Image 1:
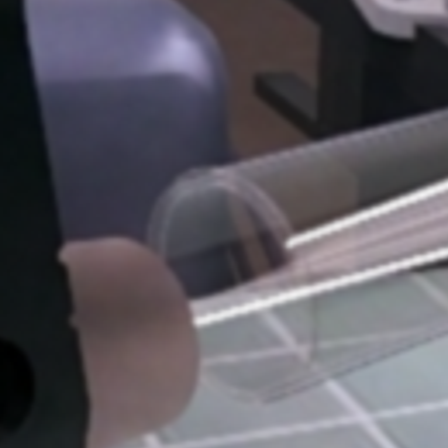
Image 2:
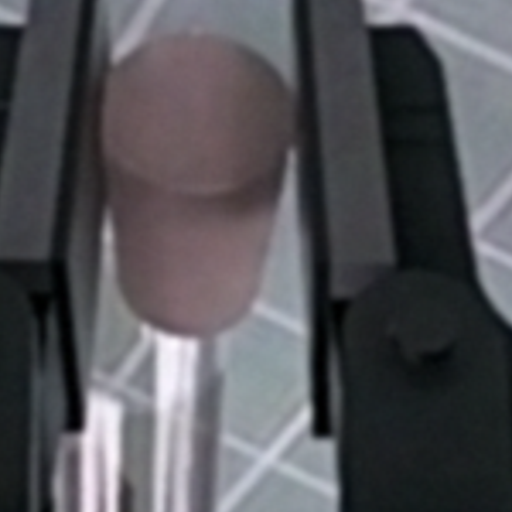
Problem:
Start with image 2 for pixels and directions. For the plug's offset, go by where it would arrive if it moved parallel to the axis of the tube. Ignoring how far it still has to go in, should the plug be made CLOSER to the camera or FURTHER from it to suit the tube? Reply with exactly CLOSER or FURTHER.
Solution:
CLOSER
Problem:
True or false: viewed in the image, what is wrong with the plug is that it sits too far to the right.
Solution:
True
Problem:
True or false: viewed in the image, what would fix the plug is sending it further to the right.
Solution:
False
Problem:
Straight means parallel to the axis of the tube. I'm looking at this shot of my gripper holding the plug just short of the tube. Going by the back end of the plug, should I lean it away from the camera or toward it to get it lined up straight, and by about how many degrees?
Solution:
Away from the camera, 3°
